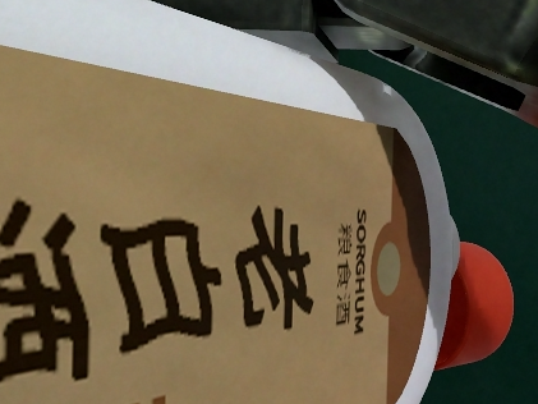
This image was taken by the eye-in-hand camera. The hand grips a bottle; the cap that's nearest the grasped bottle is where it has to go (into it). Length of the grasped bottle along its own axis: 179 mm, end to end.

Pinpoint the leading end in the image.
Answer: (408, 247)

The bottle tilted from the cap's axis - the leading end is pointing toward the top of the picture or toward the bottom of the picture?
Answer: up

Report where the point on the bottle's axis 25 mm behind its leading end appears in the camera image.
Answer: (358, 251)

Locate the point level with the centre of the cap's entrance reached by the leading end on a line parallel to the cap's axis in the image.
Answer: (439, 246)

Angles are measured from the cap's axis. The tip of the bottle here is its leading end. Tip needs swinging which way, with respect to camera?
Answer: Toward the camera.

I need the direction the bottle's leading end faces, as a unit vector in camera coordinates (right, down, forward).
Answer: [0.34, 0.00, 0.94]

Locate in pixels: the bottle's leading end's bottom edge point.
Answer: (413, 303)

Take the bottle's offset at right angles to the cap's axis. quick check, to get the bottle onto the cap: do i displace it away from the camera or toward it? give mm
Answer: away from the camera, 7.1 mm

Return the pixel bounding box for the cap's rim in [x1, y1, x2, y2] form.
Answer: [374, 247, 466, 367]

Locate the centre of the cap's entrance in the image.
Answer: (418, 307)

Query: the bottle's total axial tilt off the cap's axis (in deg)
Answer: 18
